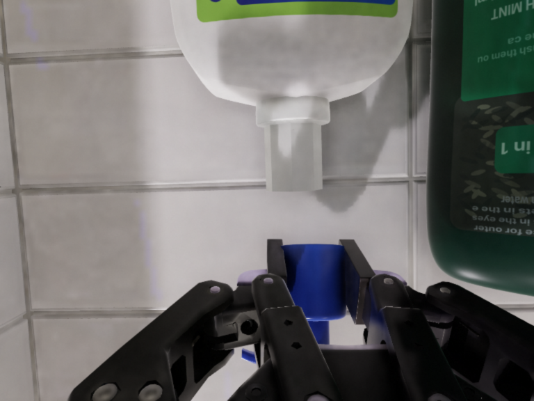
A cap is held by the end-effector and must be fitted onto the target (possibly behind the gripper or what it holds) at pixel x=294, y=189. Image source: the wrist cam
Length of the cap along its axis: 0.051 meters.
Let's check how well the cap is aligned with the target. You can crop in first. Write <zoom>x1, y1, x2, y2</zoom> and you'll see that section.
<zoom>190, 140, 430, 380</zoom>
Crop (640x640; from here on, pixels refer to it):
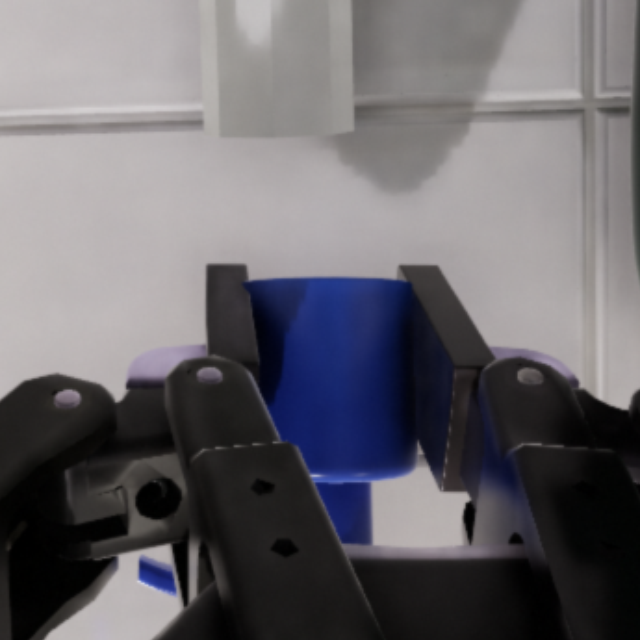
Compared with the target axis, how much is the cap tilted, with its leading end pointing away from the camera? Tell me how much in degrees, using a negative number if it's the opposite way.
16.1
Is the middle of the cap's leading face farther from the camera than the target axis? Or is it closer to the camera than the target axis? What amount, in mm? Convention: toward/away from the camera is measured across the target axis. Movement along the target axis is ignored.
Hard to tell from this view: somewhere between 15.0 mm closer and 6.0 mm farther. A closer look or another angle would help.
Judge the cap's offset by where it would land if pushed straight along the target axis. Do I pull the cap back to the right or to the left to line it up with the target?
left
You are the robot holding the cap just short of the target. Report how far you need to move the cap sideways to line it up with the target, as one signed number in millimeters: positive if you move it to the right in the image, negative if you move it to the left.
-7.2 mm
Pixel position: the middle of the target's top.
(278, 133)
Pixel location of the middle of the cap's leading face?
(324, 283)
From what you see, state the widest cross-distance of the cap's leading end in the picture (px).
175 px
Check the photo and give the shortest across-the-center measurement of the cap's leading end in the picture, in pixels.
12 px
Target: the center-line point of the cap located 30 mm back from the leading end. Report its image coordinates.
(328, 464)
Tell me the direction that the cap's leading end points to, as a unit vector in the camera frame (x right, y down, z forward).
[0.00, -0.98, 0.19]
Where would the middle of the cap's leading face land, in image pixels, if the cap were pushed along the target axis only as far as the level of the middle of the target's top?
(320, 130)
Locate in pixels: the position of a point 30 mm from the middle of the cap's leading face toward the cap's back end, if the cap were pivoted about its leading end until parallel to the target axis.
(328, 451)
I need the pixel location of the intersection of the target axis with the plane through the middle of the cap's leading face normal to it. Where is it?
(282, 287)
